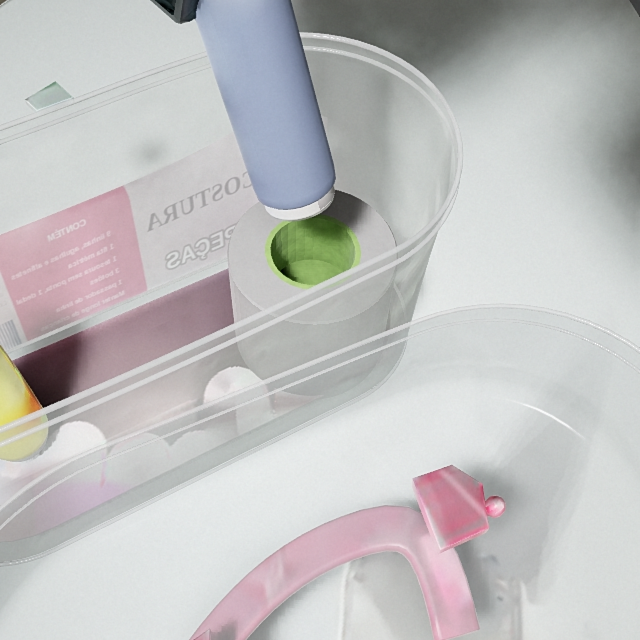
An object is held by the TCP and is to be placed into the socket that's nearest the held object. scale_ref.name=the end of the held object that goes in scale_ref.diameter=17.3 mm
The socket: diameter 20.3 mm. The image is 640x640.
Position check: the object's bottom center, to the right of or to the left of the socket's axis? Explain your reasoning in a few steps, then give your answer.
Bottom at (300,200), socket at (312,250)
Gap along the axis ≈ 25.4 mm
Pushed straight in, it lands at (299,271)
Its miss has a component of 12.6 px to the left
Scale that way ≈ 4.23 px/mm
Offset = 12.6 / 4.23 = 3.0 mm
Answer: left
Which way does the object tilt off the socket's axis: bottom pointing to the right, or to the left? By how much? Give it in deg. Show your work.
Bottom at (300,200)
30 mm back along its center line: (260,69)
If it were straight, that would be at (302,90)
The difference has a component of 43.4 px to the left
At about 5.54 px/mm, that's 43.4 / 5.54 = 7.8 mm
Its back end leans asin(7.8 / 30) = 15° that way, so its bottom points to the right
Answer: 15 degrees right
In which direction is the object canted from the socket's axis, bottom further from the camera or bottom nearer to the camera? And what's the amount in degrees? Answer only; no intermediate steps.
15 degrees nearer
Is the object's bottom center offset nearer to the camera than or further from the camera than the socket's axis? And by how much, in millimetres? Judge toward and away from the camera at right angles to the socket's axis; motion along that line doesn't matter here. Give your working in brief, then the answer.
Bottom at (300,200), socket at (312,250)
Gap along the axis ≈ 25.4 mm
Pushed straight in, it lands at (299,271)
Its miss has a component of 21.6 px nearer to the camera
Scale that way ≈ 3.42 px/mm
Offset = 21.6 / 3.42 = 6.3 mm
Answer: 6.3 mm nearer
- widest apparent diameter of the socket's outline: 85 px
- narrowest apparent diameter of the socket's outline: 67 px
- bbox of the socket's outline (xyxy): [270, 217, 355, 285]
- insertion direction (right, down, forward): [-0.03, 0.53, 0.85]
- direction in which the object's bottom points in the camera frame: [0.23, 0.71, 0.66]
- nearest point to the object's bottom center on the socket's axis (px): (315,178)
